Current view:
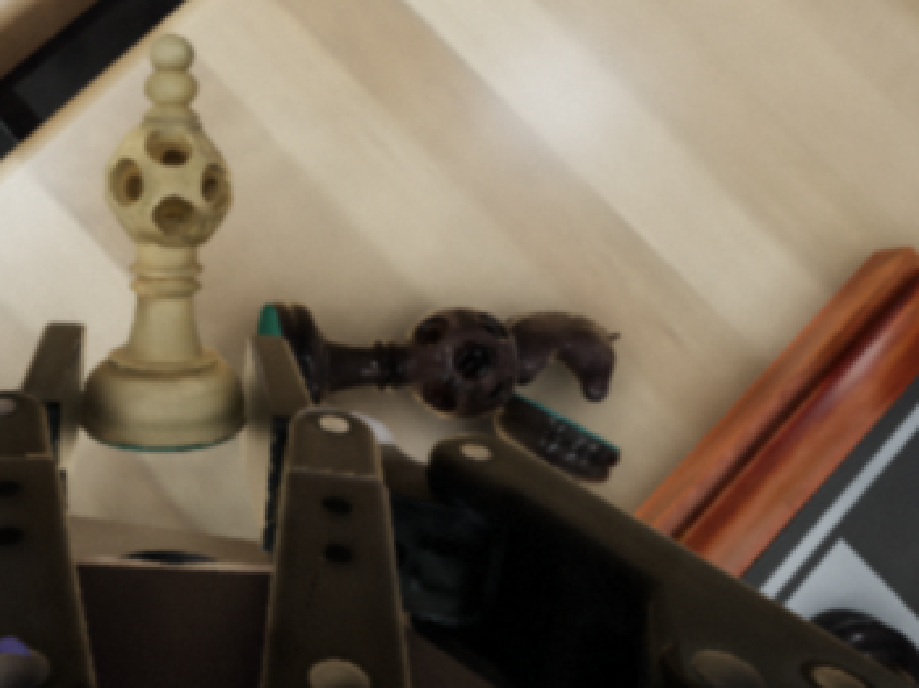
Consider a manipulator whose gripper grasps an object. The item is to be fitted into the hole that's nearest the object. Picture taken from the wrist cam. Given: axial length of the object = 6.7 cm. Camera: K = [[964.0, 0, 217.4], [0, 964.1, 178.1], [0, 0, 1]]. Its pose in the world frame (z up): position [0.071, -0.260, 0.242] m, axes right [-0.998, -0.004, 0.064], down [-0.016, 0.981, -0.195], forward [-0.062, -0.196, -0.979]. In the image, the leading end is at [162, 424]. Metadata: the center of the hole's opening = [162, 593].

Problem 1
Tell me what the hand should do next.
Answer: Shift the object 3.9 mm toward the camera. Then push it straight in.
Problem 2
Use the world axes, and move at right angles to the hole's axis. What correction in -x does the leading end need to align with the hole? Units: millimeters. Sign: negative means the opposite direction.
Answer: 0.5
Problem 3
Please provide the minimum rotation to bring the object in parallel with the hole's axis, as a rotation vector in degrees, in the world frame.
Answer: [0, 0, 0]
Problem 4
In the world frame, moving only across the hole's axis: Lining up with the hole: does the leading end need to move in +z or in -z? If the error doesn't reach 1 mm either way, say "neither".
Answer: +z
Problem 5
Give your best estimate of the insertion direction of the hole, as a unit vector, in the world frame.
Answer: [0.00, 0.96, -0.28]
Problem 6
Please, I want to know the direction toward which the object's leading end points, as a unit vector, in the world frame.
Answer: [-0.01, 0.96, -0.28]
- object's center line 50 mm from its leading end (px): [166, 137]
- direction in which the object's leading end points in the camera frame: [-0.02, 1.00, 0.09]
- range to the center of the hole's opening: 18.2 cm
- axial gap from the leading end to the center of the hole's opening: 28.5 mm
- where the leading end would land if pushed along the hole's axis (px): [160, 581]
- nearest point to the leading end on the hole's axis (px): [165, 432]
